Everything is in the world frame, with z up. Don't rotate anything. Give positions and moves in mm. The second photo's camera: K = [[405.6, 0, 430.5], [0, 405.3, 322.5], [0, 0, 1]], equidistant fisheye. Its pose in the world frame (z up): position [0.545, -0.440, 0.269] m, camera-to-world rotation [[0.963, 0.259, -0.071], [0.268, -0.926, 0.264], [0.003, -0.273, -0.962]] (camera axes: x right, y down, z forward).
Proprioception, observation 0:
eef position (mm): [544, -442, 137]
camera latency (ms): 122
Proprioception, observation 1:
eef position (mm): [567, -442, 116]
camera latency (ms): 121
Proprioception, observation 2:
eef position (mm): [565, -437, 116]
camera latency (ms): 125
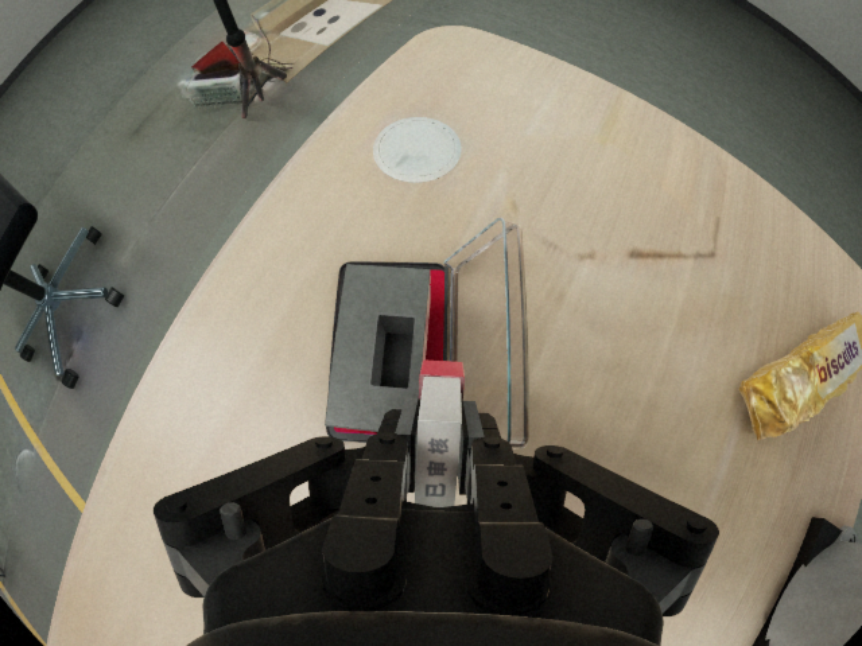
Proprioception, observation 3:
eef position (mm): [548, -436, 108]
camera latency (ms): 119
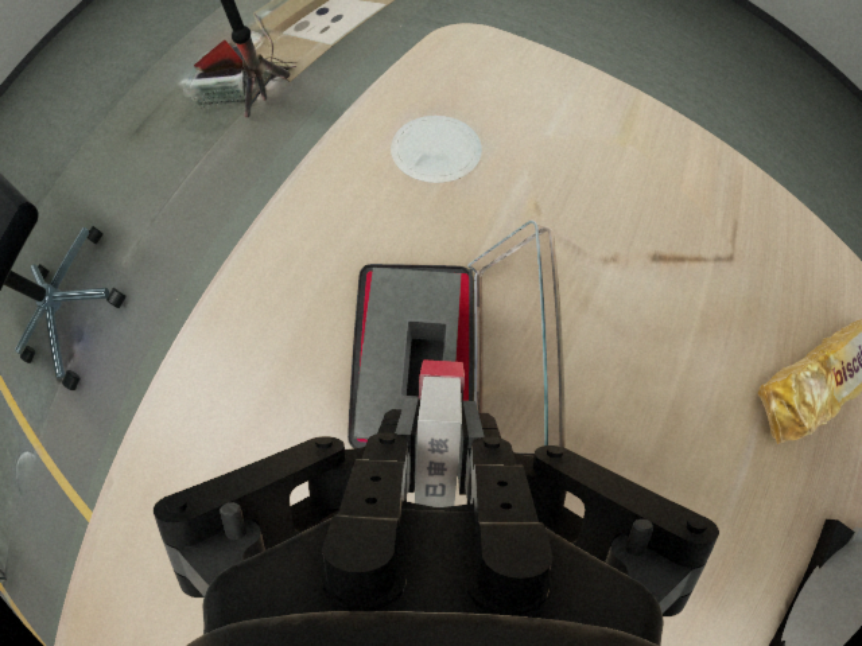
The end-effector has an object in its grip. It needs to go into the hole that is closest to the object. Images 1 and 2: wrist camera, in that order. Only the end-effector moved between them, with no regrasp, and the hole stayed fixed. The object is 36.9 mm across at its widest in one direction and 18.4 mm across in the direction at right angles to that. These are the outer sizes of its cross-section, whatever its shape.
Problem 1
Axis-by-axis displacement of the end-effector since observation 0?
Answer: [4, 6, -29]
